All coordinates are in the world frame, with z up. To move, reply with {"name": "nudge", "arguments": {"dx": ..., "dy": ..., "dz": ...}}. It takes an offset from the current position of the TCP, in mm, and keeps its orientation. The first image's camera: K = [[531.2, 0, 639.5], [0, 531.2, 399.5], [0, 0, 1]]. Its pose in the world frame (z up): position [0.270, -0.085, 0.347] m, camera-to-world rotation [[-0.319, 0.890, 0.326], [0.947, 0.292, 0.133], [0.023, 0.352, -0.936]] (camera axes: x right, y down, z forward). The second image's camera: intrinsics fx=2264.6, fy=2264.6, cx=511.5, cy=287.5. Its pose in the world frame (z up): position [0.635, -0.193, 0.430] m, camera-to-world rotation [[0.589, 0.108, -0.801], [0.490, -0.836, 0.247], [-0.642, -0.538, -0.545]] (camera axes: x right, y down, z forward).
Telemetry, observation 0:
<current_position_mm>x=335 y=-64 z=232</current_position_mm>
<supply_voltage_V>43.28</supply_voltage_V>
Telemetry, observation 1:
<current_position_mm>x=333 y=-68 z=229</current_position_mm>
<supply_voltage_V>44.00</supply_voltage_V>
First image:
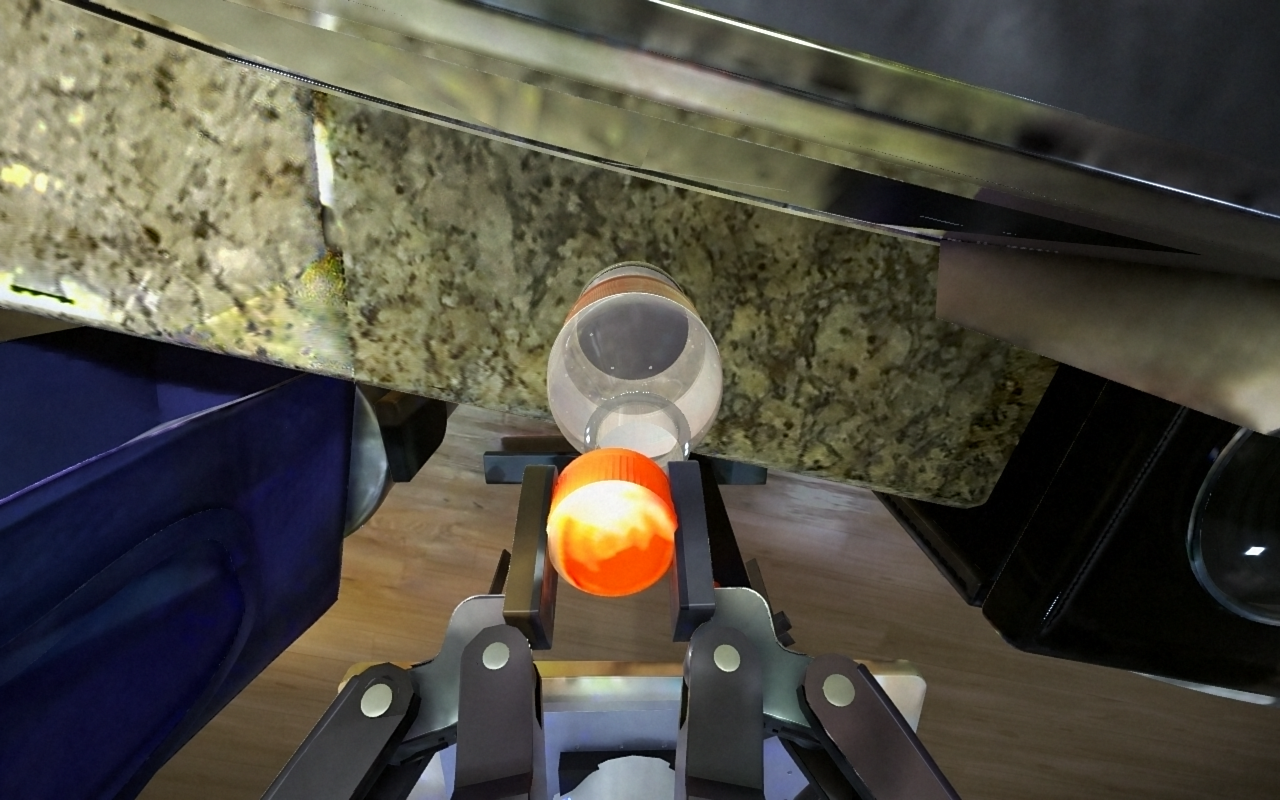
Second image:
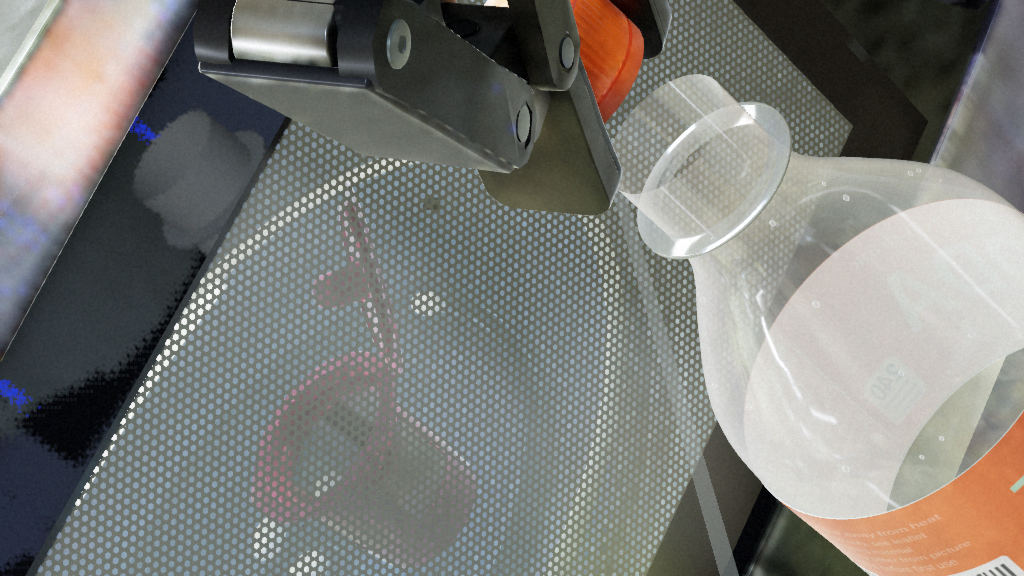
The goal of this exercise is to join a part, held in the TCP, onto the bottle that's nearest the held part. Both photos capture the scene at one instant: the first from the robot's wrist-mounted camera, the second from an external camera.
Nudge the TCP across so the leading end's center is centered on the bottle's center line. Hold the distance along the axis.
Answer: {"name": "nudge", "arguments": {"dx": -2, "dy": 6, "dz": 0}}
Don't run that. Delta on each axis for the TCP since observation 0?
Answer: x=-2 y=-4 z=-3
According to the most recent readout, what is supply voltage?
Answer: 44.00 V
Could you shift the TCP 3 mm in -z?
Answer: {"name": "nudge", "arguments": {"dx": 0, "dy": 0, "dz": -3}}
